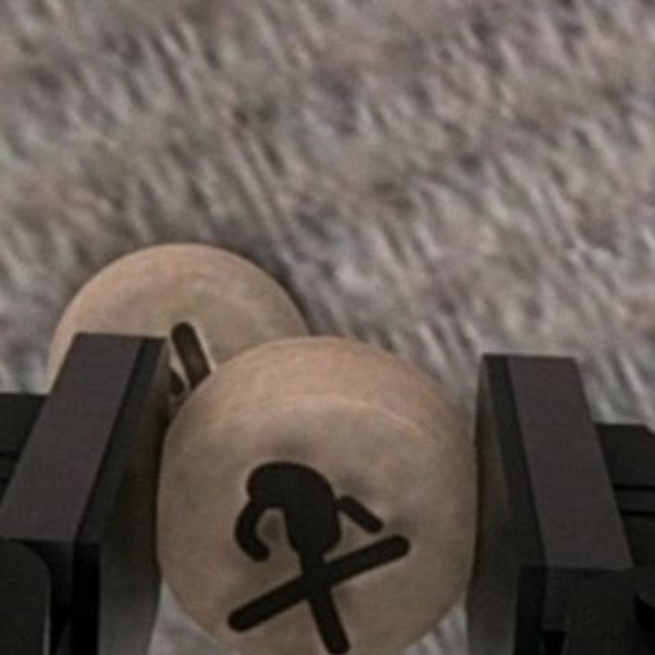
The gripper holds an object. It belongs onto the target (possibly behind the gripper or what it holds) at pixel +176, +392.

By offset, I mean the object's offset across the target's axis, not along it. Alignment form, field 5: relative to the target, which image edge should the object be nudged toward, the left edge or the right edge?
Left edge
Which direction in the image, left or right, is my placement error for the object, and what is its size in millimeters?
Right, 13.0 mm
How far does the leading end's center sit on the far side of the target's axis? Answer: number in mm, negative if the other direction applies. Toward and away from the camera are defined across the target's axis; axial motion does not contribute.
-5.2
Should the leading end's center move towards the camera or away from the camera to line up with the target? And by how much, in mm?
5.2 mm away
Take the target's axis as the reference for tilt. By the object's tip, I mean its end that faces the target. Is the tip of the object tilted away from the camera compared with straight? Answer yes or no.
no
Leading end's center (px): [320, 464]
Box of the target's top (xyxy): [49, 266, 304, 516]
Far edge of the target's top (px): [152, 515]
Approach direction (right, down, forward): [0.02, -0.13, 0.99]
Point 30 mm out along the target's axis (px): [142, 497]
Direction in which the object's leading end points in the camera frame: [0.03, -0.37, 0.93]
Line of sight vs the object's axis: 32°
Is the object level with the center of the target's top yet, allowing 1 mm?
No
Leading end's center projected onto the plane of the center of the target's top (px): [326, 366]
